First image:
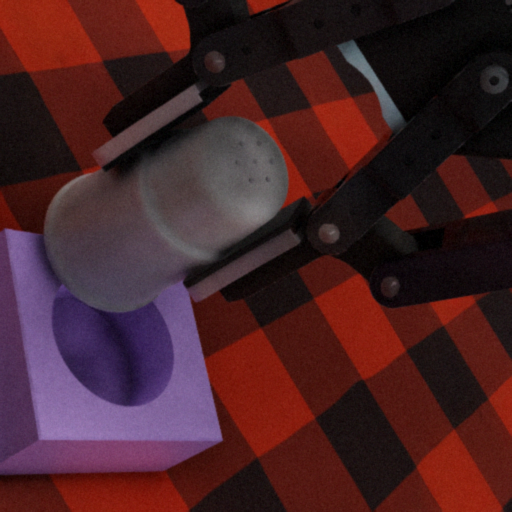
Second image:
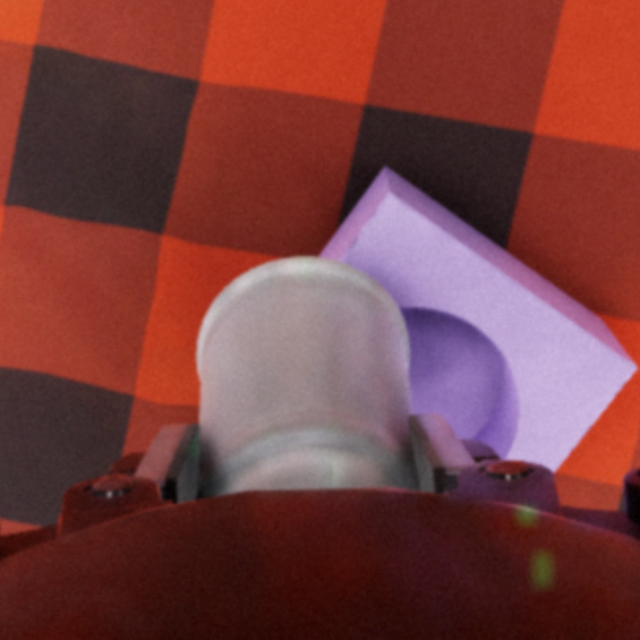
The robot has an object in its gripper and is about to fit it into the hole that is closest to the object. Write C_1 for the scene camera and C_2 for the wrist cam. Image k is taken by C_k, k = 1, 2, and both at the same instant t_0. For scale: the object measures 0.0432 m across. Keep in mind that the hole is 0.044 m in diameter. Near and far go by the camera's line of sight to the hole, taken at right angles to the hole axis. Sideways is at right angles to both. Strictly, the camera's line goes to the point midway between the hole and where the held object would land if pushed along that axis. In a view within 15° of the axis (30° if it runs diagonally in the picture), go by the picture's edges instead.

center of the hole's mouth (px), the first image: (115, 336)
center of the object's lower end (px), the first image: (108, 243)
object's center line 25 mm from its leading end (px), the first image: (153, 218)
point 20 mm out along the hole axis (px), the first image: (157, 308)
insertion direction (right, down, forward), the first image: [-0.68, 0.44, 0.59]
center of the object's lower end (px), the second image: (302, 348)
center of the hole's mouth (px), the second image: (413, 408)
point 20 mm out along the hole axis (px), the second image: (420, 455)
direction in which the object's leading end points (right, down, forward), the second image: [-0.01, -0.31, 0.95]
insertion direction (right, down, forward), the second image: [0.08, -0.09, 0.99]
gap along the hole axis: 6.2 mm
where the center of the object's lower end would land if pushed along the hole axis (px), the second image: (304, 337)
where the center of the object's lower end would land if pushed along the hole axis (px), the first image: (95, 252)

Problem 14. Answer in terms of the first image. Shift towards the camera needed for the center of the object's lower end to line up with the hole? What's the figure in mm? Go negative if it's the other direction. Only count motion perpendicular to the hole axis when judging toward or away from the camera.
13.9

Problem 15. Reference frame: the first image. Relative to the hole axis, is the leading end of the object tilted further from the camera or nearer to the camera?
further

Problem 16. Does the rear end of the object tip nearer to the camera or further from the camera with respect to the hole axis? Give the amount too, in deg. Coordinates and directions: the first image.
nearer, 13 degrees

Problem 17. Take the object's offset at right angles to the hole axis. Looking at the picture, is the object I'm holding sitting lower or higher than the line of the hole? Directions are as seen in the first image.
higher

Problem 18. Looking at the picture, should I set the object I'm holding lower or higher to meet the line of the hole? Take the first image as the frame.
lower

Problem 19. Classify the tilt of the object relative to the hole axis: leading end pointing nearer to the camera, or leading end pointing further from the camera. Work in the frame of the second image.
nearer

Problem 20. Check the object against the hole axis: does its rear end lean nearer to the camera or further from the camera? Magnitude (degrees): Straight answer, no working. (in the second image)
further, 13 degrees
